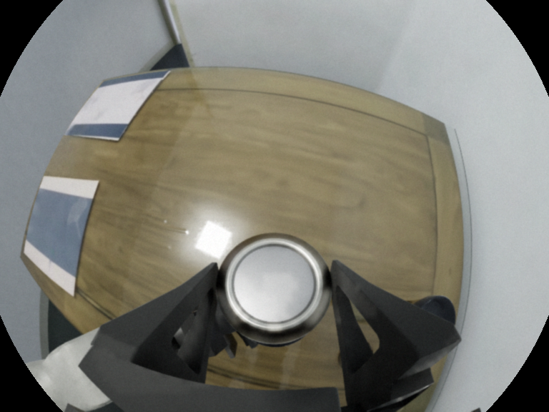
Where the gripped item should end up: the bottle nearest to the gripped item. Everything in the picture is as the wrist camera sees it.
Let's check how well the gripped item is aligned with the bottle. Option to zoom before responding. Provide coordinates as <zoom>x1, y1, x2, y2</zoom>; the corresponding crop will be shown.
<zoom>180, 170, 410, 400</zoom>
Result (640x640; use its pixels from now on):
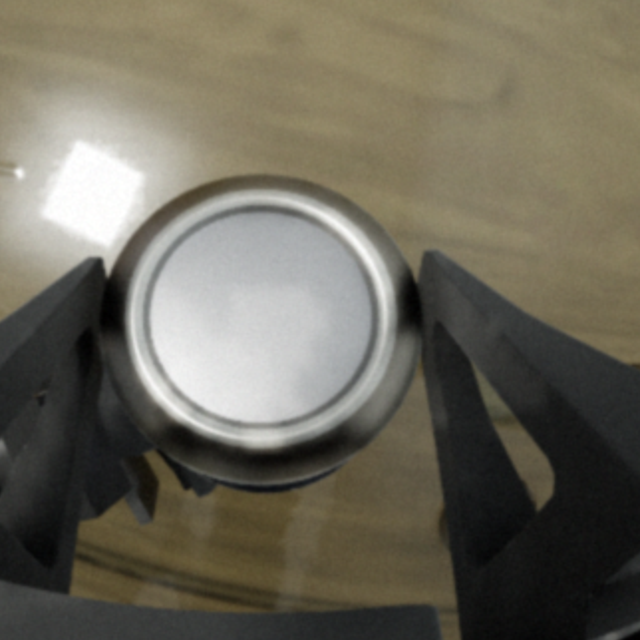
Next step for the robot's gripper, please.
Swing the gripped item's rear end 17° toward the bottom of the picture, pivoting on its leading end. Move the gripped item 16.3 mm toward the bottom of the picture. Then guide it straight on.
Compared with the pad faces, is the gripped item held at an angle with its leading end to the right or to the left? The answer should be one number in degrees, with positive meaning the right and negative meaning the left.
0
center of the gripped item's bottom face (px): [261, 326]
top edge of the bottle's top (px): [264, 264]
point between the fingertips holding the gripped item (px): [261, 281]
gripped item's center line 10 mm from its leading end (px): [260, 315]
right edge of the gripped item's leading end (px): [417, 321]
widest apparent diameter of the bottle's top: 241 px
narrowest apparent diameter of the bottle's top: 226 px
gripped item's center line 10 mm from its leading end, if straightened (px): [260, 330]
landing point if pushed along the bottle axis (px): [262, 319]
